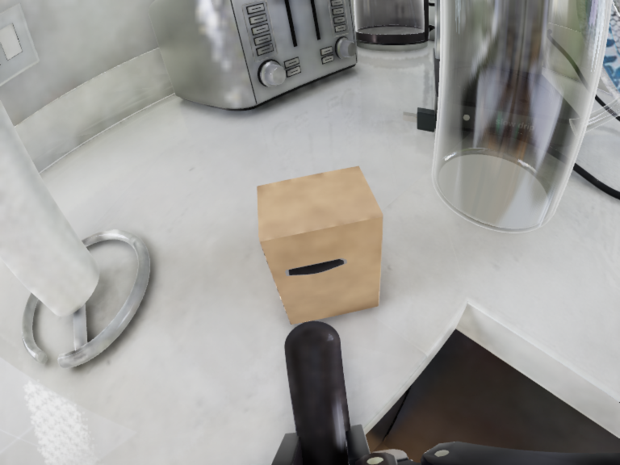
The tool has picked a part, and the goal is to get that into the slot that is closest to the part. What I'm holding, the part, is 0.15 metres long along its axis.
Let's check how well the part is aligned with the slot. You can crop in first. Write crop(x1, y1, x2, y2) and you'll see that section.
crop(150, 175, 440, 465)
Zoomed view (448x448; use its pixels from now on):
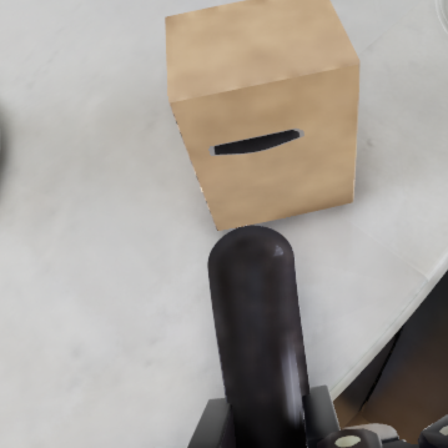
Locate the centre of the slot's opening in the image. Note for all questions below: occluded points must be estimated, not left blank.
(257, 144)
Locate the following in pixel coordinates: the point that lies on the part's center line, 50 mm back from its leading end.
(271, 393)
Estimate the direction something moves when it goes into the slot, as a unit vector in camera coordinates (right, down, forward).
[-0.15, -0.68, 0.72]
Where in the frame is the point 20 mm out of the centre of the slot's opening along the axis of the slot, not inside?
(268, 199)
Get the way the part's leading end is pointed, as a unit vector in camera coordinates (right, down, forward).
[-0.13, -0.75, 0.65]
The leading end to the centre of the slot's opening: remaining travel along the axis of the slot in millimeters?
18.7 mm
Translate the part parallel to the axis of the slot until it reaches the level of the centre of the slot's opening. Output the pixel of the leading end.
(237, 178)
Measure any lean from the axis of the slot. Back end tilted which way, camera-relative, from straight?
Away from the camera.
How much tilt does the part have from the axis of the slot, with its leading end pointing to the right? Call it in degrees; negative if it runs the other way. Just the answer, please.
1
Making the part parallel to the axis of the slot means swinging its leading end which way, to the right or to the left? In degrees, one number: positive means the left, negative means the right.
1
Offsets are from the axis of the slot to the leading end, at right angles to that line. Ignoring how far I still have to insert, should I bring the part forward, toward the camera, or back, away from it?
I should bring it forward.
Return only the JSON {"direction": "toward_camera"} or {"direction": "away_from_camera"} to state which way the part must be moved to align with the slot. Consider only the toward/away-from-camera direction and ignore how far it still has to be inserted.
{"direction": "toward_camera"}
